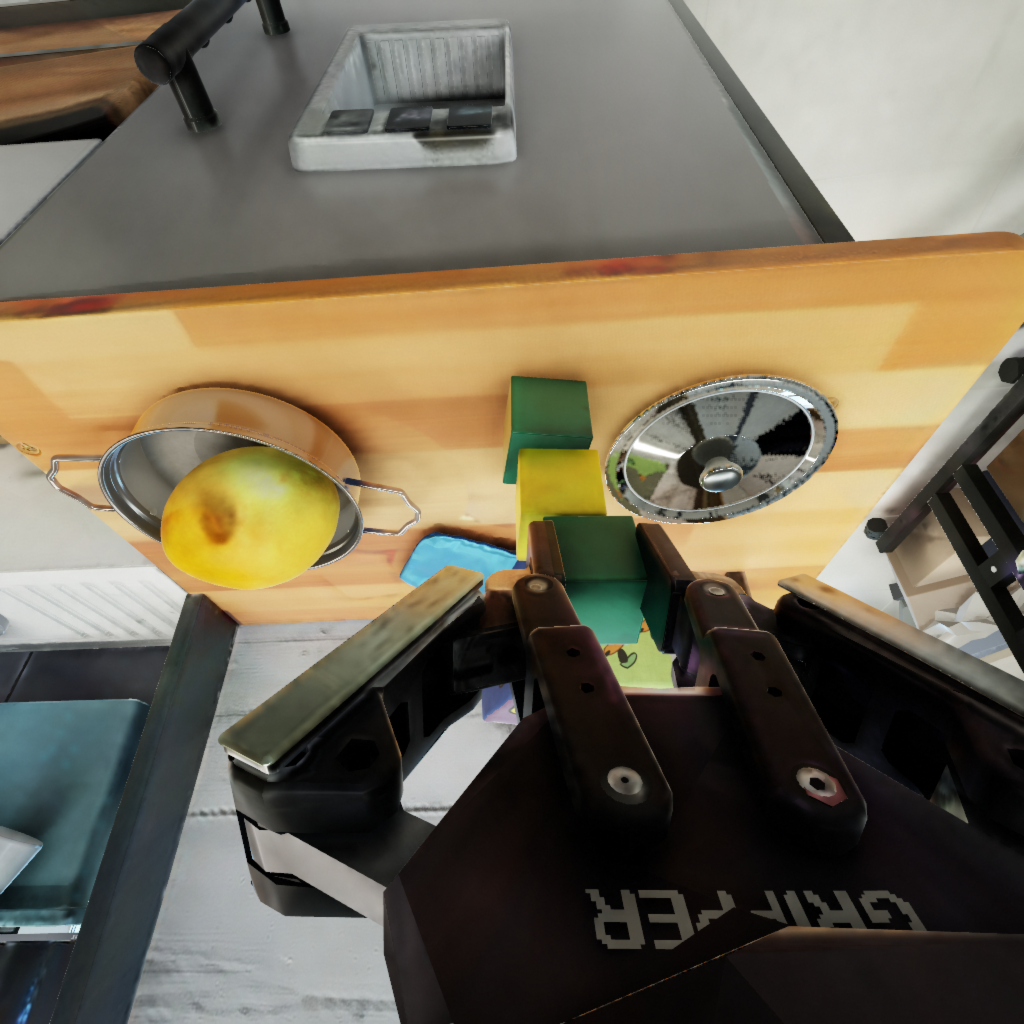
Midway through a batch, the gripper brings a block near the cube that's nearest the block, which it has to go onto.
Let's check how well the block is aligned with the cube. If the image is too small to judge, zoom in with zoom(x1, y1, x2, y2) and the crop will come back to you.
zoom(450, 440, 710, 700)
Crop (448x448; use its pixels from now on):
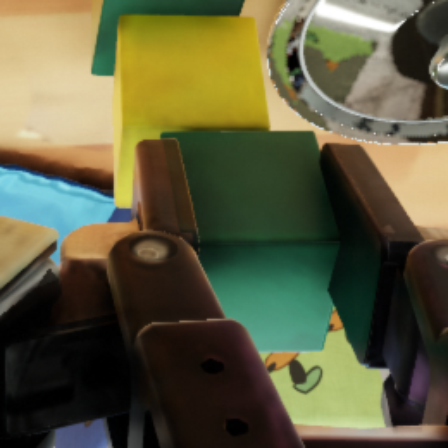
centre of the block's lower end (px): [230, 187]
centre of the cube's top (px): [188, 171]
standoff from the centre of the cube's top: 6.3 mm
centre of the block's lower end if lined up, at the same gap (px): [190, 198]
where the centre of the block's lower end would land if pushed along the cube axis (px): [227, 160]
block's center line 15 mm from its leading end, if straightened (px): [237, 255]

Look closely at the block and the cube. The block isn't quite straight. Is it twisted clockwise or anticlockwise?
anticlockwise

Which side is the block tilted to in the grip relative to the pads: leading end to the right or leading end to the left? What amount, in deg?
left, 1°

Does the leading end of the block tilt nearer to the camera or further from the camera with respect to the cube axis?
further

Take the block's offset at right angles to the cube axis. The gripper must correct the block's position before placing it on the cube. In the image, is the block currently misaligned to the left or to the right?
To the right

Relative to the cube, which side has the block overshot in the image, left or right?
Right

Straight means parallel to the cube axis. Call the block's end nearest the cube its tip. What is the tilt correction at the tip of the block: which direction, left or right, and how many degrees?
Right, 3°

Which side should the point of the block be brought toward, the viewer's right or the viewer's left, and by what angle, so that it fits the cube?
The viewer's right, 3°

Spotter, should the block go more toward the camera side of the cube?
No

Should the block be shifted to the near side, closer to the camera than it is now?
No

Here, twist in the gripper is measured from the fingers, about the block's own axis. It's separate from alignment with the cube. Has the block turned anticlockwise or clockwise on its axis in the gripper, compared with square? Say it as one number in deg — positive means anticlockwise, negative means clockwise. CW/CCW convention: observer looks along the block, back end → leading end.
+2
